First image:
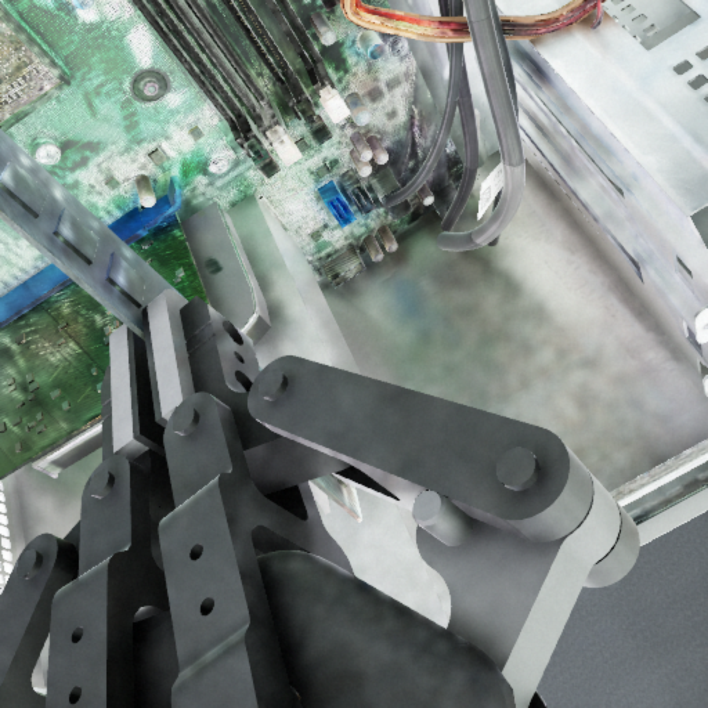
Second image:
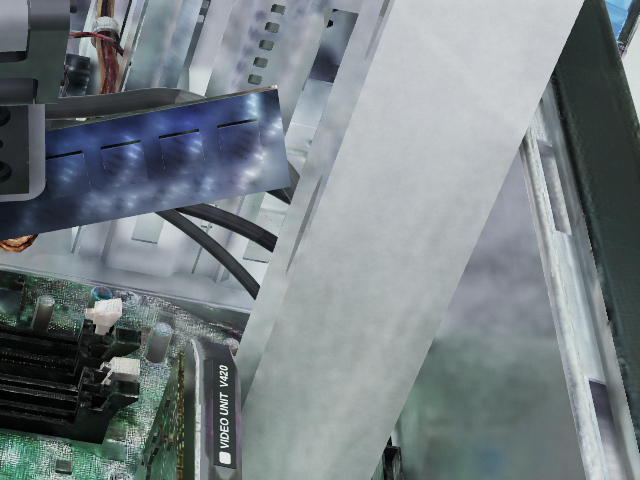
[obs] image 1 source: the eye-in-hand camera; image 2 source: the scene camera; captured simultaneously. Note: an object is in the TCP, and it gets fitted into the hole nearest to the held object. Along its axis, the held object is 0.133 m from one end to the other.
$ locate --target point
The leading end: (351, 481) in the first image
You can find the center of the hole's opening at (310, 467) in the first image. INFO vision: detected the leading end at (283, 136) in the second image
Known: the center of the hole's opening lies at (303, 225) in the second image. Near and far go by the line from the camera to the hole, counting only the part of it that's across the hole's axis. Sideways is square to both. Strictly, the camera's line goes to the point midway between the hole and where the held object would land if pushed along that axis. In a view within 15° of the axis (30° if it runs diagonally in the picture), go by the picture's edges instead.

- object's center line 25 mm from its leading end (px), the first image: (292, 429)
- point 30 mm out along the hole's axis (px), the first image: (259, 430)
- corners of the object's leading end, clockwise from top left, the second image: (276, 84), (277, 88), (290, 186), (289, 183)
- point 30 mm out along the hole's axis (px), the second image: (179, 201)
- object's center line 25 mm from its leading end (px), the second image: (178, 156)
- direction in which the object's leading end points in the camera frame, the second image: [0.98, -0.19, 0.07]
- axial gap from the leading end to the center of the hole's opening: 9 mm
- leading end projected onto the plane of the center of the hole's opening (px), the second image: (319, 143)
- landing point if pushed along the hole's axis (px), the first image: (364, 491)
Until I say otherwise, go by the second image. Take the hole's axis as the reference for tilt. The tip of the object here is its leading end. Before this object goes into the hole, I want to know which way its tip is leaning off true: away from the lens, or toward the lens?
Toward the lens
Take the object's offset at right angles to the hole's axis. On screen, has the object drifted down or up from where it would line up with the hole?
Up
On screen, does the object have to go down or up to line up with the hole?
Down
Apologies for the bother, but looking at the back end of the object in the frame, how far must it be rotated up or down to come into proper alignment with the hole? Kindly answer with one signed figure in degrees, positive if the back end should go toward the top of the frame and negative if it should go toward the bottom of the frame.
+22°
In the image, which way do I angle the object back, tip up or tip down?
Tip down
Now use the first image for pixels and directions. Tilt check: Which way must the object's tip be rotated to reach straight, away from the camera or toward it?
The tip must be rotated 23° away from the camera.
